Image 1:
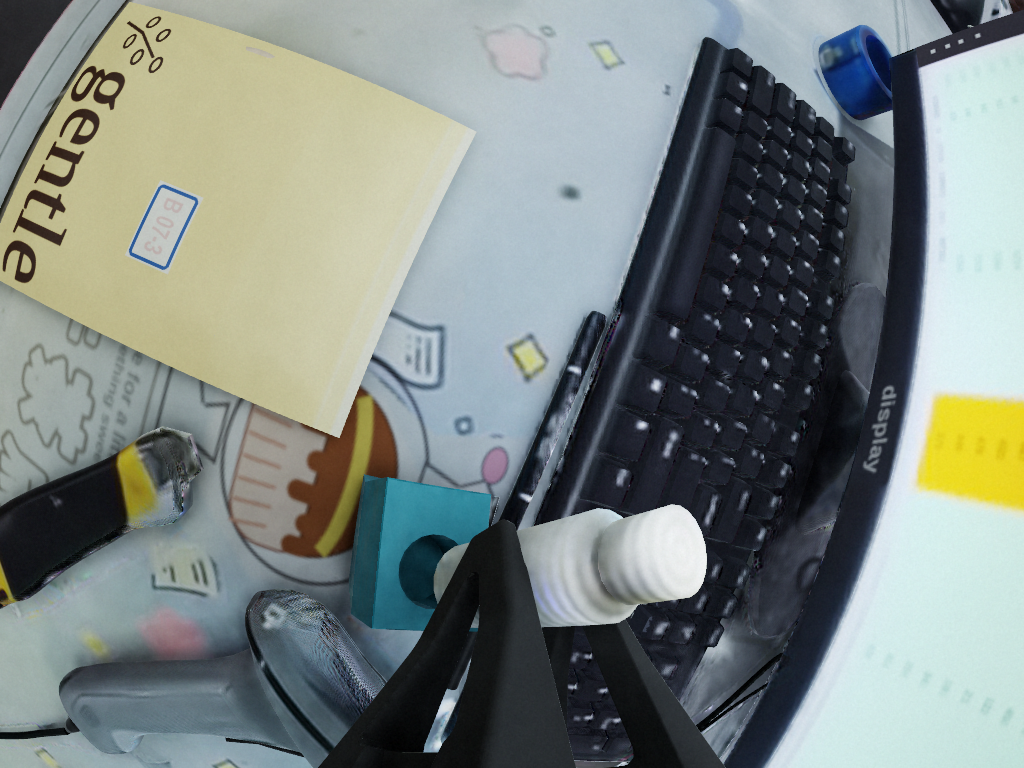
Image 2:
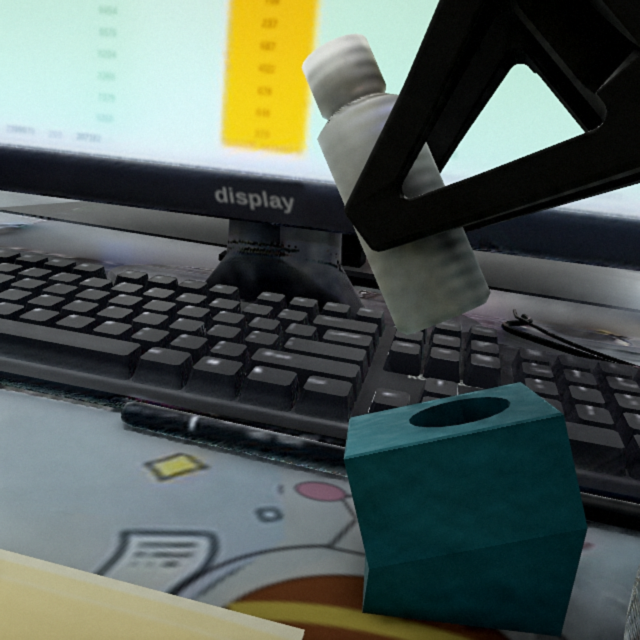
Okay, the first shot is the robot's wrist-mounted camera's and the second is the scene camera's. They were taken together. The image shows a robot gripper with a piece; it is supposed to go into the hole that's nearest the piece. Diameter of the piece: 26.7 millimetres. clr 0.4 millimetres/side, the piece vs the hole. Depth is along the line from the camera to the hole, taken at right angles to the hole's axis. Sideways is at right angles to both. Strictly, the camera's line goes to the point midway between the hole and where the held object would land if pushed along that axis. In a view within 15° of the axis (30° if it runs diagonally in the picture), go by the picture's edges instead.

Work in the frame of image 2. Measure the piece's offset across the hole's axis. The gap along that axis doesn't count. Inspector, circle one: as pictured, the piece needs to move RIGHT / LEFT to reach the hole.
Left
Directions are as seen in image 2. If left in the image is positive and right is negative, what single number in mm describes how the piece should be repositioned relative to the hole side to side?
+2.0 mm
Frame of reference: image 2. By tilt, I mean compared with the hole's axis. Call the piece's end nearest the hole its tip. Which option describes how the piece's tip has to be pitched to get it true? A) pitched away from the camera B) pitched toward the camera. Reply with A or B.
A
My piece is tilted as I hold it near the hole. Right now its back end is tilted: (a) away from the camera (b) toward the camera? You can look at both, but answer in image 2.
a
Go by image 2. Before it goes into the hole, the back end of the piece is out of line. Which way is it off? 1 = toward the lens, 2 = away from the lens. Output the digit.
2
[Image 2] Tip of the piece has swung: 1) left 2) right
2
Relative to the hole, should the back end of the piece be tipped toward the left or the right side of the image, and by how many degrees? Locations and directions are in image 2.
Toward the right side, 10.5 degrees
